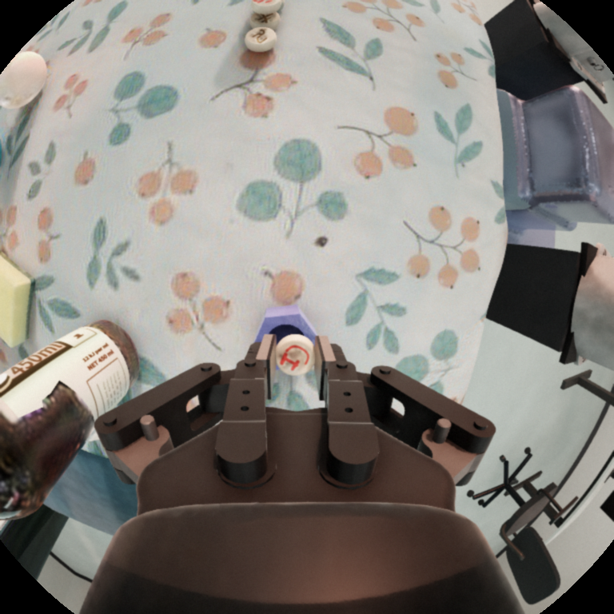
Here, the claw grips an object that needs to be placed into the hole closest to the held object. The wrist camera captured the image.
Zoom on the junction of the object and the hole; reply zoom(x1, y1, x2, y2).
zoom(250, 290, 350, 390)
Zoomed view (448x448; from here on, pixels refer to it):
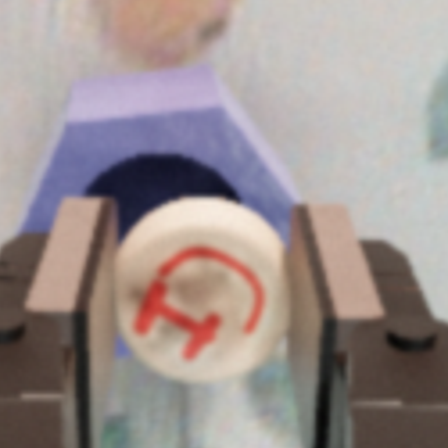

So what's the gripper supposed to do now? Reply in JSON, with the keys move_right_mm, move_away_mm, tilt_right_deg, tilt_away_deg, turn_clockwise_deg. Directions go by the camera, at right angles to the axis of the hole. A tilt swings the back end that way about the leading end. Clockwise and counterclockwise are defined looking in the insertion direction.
{"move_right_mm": -5.3, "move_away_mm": -1.3, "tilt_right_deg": 5, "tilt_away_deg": 1, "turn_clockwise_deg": 0}

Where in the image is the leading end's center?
(203, 275)

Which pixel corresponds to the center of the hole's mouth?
(159, 237)

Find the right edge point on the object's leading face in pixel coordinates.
(289, 266)

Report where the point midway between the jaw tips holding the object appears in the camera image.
(202, 290)

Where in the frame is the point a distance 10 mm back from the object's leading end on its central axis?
(202, 307)

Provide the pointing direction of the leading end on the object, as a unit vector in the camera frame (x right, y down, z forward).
[-0.03, -0.24, 0.97]

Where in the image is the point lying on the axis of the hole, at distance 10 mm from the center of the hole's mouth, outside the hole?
(162, 264)

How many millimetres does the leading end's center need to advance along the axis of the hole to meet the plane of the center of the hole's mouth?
12.5 mm

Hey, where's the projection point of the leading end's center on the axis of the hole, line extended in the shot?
(162, 272)

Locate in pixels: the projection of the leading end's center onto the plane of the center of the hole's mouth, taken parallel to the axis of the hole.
(197, 241)
